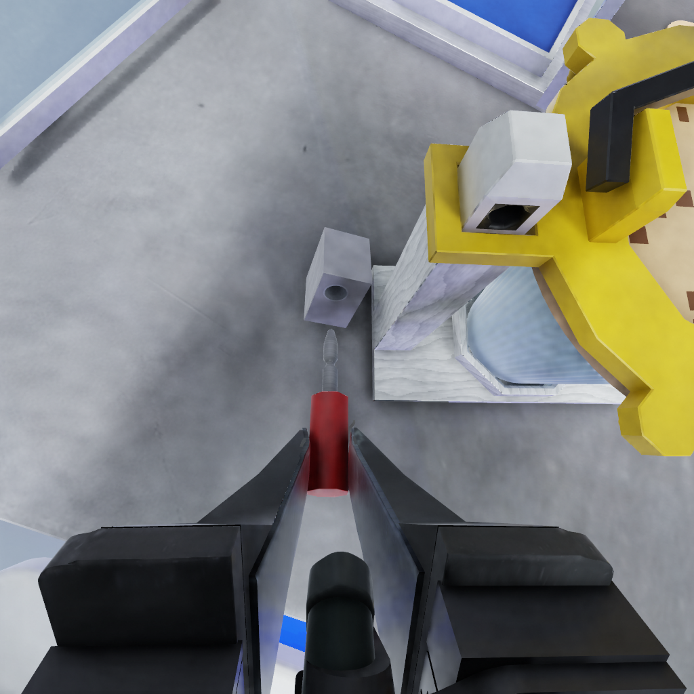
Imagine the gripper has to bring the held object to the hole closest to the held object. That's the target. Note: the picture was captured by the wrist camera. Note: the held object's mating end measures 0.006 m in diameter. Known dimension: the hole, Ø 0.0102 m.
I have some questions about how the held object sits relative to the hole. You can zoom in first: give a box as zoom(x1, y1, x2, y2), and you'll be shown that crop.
zoom(240, 250, 390, 400)
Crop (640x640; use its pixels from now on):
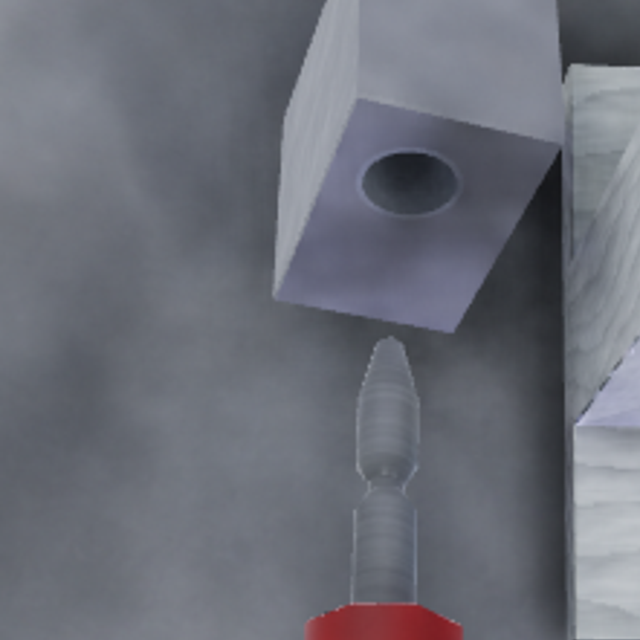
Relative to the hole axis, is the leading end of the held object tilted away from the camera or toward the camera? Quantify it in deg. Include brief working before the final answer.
If it were straight, the held object would be seen about 55° from end-on
It's seen about 55° from end-on
Its back end leans 55 - 55 = 0°
Answer: 0 degrees
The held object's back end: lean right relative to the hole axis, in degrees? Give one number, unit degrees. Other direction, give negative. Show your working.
Leading end at [389, 343]
30 mm back along its center line: [383, 612]
If it were straight, that would be at [387, 612]
The difference has a component of 3.4 px left
At about 10.92 px/mm, that's 3.4 / 10.92 = 0.3 mm
Its back end leans asin(0.3 / 30) = 1° that way, so its leading end points right
Answer: -1
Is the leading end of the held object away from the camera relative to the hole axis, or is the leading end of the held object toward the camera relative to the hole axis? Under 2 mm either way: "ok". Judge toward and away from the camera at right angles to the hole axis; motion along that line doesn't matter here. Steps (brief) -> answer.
Leading end at [389, 343], hole at [409, 184]
Gap along the axis ≈ 18.8 mm
Pushed straight in, it lands at [391, 201]
Its miss has a component of 17.3 px away from the camera
Scale that way ≈ 6.1 px/mm
Offset = 17.3 / 6.1 = 2.8 mm
Answer: away
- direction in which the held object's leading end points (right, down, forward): [0.00, -0.85, 0.53]
